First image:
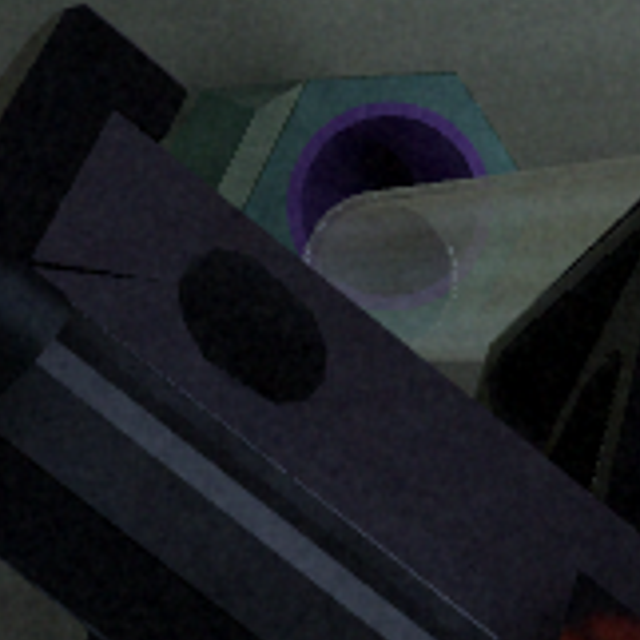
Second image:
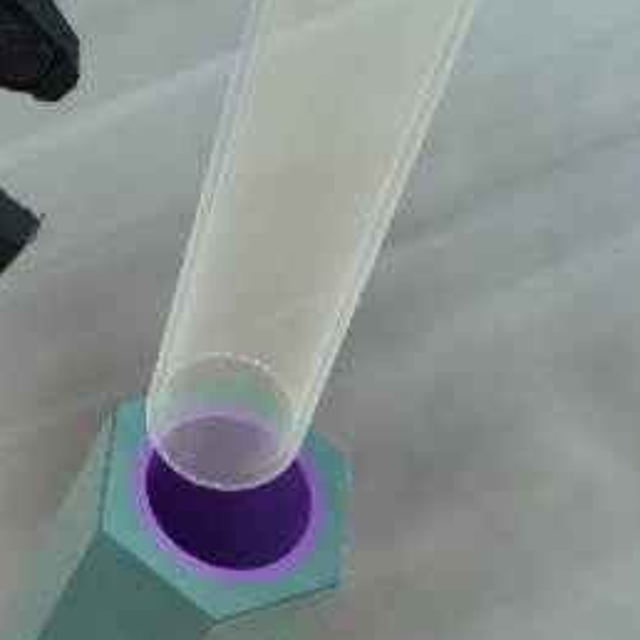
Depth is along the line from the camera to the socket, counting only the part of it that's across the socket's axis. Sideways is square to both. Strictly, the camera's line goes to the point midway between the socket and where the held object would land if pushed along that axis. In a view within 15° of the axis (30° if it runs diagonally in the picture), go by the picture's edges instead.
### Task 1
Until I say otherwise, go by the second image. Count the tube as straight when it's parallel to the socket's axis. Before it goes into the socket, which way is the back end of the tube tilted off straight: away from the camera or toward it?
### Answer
The back end is tilted 8° toward the camera.
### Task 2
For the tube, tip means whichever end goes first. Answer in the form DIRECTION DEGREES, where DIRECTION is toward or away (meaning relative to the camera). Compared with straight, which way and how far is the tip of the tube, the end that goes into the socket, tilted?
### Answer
away 8
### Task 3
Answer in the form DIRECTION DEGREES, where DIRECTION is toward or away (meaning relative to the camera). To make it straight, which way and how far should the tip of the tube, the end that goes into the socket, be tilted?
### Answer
toward 8
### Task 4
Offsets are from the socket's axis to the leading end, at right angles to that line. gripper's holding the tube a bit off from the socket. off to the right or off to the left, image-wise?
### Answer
to the left
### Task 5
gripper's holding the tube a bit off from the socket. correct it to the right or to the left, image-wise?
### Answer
to the right
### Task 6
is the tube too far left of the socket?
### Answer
yes
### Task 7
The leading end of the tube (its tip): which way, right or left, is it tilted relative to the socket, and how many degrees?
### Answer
Right, 6°
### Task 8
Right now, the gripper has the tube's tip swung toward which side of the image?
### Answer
Right
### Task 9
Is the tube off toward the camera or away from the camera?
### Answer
away from the camera
